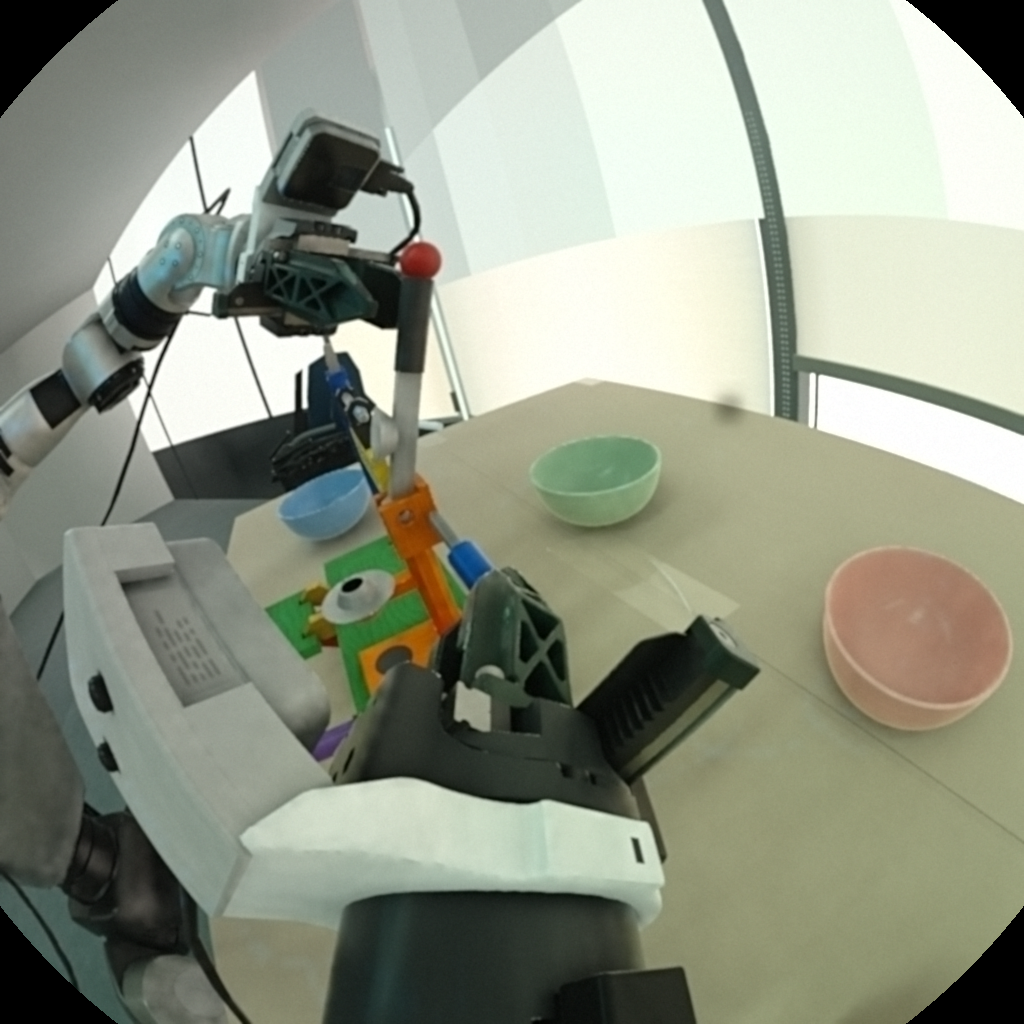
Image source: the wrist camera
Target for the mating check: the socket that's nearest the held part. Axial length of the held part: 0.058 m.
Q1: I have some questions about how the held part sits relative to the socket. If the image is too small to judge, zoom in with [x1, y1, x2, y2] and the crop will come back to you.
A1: [360, 460, 460, 560]
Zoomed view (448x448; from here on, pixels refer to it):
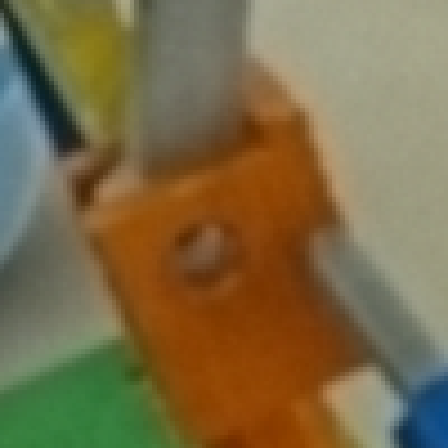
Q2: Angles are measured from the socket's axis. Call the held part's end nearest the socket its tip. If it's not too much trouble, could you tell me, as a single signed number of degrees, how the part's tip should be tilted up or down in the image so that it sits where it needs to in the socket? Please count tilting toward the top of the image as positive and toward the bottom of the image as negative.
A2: -18.7°
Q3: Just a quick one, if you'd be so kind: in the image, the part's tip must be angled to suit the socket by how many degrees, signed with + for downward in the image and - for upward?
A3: +18.7°
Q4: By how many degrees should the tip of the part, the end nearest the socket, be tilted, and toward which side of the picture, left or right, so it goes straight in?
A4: 9.5° to the right
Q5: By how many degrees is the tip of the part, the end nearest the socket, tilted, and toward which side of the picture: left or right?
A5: 9.5° to the left
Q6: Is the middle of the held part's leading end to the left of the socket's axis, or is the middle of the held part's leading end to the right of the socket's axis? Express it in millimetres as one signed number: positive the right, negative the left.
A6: +10.9
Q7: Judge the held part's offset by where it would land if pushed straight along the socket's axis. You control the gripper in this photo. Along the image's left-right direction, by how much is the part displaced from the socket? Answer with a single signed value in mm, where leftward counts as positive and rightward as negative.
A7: -10.9 mm
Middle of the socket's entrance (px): (203, 261)
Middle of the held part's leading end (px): (322, 242)
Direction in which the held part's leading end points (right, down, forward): [-0.56, -0.60, 0.56]
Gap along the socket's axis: 2.7 mm
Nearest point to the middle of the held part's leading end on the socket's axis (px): (210, 272)
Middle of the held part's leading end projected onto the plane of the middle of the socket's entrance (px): (313, 232)
